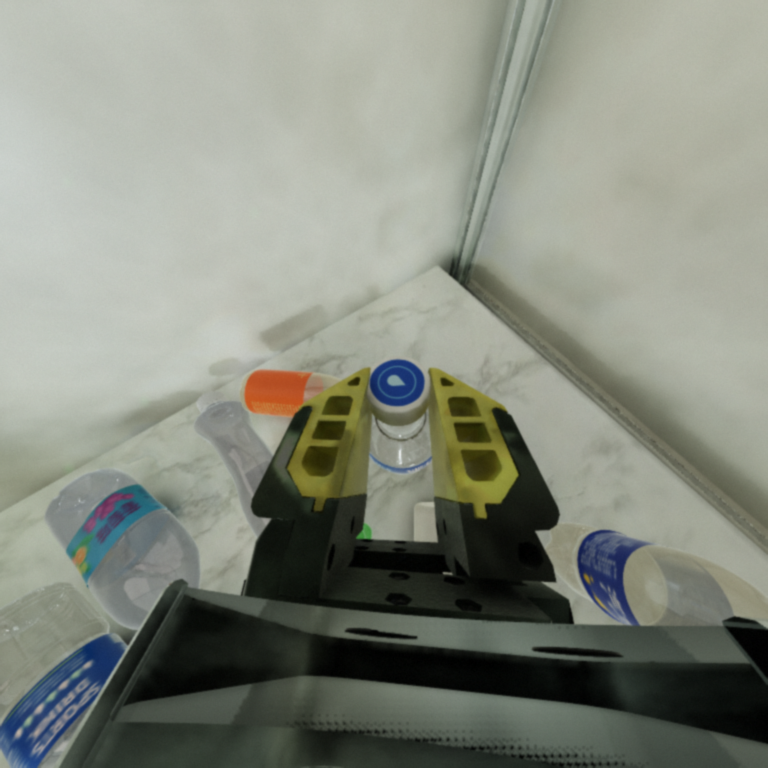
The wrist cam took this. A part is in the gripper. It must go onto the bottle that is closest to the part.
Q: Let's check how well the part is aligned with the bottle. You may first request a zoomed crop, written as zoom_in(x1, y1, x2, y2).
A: zoom_in(330, 350, 450, 470)
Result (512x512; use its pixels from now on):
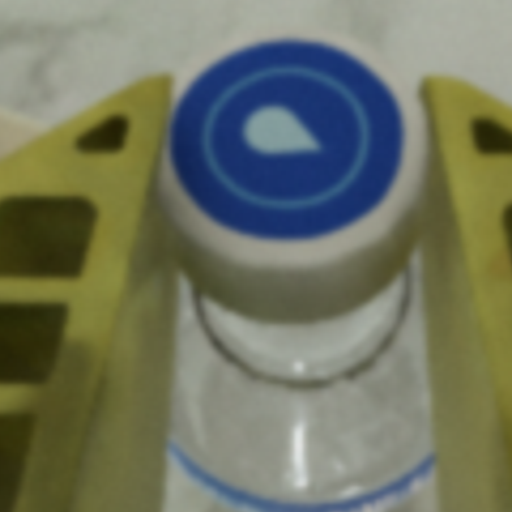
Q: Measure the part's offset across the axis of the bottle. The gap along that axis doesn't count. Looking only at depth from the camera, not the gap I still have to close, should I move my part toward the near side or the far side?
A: Toward the near side.
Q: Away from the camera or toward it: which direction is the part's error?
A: Away from the camera.
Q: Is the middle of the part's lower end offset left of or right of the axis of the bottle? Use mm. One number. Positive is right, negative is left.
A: -0.4
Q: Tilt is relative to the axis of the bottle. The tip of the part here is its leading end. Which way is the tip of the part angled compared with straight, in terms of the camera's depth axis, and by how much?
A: Toward the camera, 8°
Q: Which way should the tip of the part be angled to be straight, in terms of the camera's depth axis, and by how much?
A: Away from the camera, 8°
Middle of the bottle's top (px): (298, 247)
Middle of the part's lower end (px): (290, 201)
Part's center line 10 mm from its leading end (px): (287, 159)
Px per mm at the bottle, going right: 7.9
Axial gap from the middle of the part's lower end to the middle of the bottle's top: 10.1 mm
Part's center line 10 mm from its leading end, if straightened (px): (287, 170)
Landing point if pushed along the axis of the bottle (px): (293, 227)
